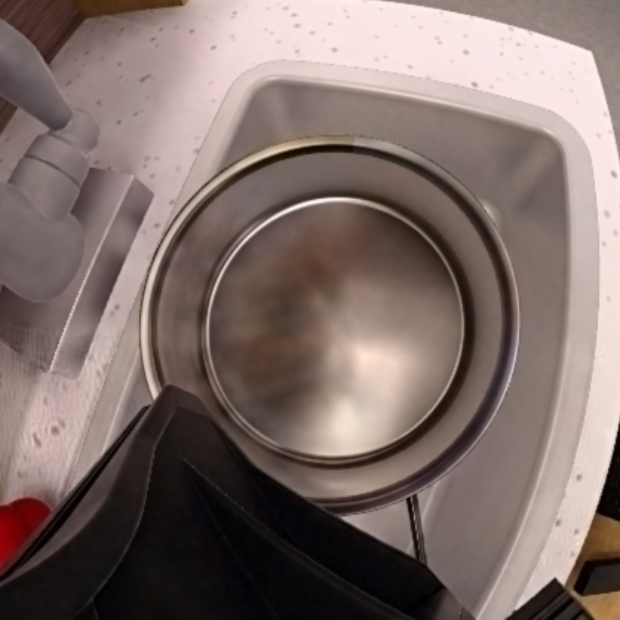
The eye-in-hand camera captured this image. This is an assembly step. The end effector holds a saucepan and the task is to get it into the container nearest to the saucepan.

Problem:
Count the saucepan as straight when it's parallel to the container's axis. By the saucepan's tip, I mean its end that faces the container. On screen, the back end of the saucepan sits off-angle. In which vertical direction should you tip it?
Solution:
Up
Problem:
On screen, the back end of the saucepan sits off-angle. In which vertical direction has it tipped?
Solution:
Down
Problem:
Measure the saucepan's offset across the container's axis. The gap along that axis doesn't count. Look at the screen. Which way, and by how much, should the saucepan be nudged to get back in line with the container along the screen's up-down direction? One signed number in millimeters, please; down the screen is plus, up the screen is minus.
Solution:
+6.0 mm
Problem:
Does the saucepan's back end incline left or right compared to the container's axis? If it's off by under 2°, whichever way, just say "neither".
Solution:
left
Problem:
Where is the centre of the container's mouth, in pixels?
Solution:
(360, 349)
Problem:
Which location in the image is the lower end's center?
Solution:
(331, 326)
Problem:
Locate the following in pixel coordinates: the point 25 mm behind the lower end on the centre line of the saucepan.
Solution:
(319, 317)
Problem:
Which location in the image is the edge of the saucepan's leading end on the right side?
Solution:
(469, 311)
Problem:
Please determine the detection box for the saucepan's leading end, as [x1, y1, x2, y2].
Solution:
[203, 196, 469, 462]
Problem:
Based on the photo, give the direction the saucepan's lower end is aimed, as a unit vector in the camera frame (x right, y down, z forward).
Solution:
[0.32, 0.30, 0.90]
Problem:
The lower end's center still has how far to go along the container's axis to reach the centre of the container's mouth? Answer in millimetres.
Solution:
Unclear from nearly end-on: probably 12 to 26 mm. A side view would help.
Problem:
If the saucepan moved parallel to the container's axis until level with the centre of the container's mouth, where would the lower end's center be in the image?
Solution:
(332, 334)
